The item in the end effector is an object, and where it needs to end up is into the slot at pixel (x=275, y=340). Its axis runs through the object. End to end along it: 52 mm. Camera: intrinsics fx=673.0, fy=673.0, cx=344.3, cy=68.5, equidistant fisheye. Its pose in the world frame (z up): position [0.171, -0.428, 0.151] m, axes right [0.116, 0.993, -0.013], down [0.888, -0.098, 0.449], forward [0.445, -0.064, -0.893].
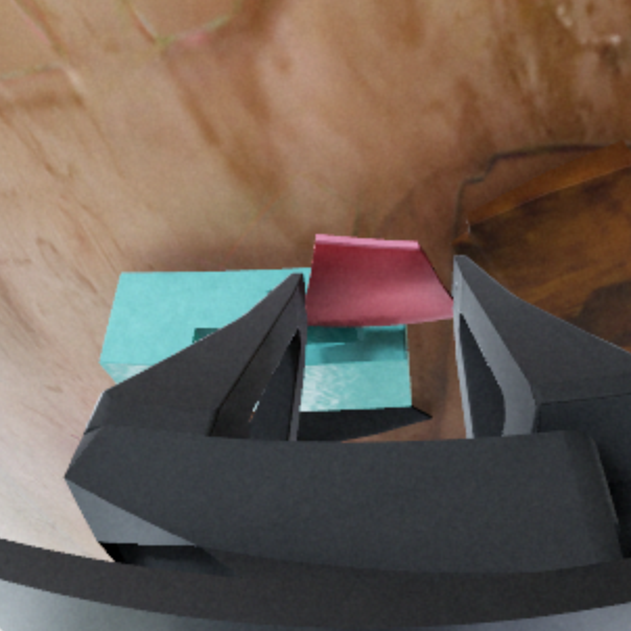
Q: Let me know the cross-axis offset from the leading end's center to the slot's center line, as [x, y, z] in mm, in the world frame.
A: [0.2, -28.8, 0.9]
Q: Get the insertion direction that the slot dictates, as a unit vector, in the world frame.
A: [0.98, 0.00, -0.20]
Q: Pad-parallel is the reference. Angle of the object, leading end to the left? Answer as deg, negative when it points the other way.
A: -4
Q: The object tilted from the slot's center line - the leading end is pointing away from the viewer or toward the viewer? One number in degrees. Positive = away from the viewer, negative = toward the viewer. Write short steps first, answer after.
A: If it were straight, the object would be seen about 30° from end-on
It's seen about 19° from end-on
Its tail end leans 30 - 19 = 11° toward the viewer, so its leading end points away from the viewer
Final answer: 11
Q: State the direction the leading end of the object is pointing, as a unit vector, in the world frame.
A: [0.92, 0.02, -0.39]
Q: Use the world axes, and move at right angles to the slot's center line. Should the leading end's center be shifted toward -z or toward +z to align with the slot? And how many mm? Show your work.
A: Move to the right ≈ -28.2 mm, along [-0.05, 0.97, -0.23]
Move away from the viewer ≈ 6.0 mm, along [-0.20, -0.24, -0.95]
z: -28.2 × -0.23 + 6.0 × -0.95 = 0.8 mm
Final answer: 0.8 mm +z
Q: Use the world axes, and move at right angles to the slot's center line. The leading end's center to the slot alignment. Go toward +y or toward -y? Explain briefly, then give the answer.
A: Move to the right ≈ -28.2 mm, along [-0.05, 0.97, -0.23]
Move away from the viewer ≈ 6.0 mm, along [-0.20, -0.24, -0.95]
y: -28.2 × 0.97 + 6.0 × -0.24 = -28.8 mm
Final answer: -y
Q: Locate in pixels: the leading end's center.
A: [381, 322]
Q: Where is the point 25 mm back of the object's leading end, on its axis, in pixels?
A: [372, 288]
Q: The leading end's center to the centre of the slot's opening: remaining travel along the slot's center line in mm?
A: 4.4 mm
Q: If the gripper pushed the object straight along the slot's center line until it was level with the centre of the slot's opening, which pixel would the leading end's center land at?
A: [382, 330]
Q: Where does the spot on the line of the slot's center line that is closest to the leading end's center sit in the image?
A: [272, 332]
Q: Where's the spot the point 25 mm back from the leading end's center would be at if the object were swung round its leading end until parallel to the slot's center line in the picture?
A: [373, 269]
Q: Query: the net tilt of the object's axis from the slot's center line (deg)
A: 11
